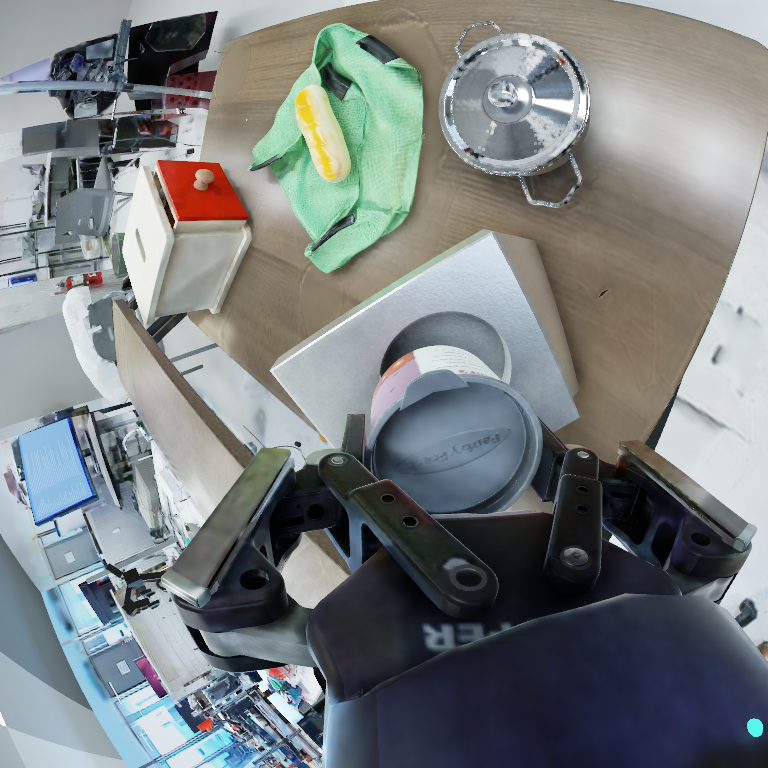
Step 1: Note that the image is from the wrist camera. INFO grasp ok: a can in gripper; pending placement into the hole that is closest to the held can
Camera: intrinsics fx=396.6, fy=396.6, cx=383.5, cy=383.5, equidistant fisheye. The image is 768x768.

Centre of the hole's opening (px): (447, 376)
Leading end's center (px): (435, 406)
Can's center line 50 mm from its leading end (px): (456, 461)
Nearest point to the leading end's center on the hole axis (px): (449, 383)

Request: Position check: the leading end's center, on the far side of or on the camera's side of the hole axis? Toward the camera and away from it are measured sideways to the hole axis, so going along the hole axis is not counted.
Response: Far side

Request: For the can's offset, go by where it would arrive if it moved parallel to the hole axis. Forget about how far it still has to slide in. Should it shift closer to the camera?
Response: Yes

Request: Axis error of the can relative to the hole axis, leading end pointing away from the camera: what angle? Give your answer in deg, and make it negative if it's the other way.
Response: 4

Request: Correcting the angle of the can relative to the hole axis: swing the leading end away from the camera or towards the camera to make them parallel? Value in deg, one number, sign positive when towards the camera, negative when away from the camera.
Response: 4

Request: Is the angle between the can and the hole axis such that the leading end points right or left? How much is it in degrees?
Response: Left, 3 degrees

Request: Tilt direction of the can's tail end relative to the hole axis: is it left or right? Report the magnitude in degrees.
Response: Right, 3 degrees
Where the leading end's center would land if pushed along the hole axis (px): (434, 399)
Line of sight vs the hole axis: 26 degrees
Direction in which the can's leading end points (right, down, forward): [-0.03, -0.35, 0.94]
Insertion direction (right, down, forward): [0.00, -0.42, 0.91]

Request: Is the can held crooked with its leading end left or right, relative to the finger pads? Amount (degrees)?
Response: 0 degrees
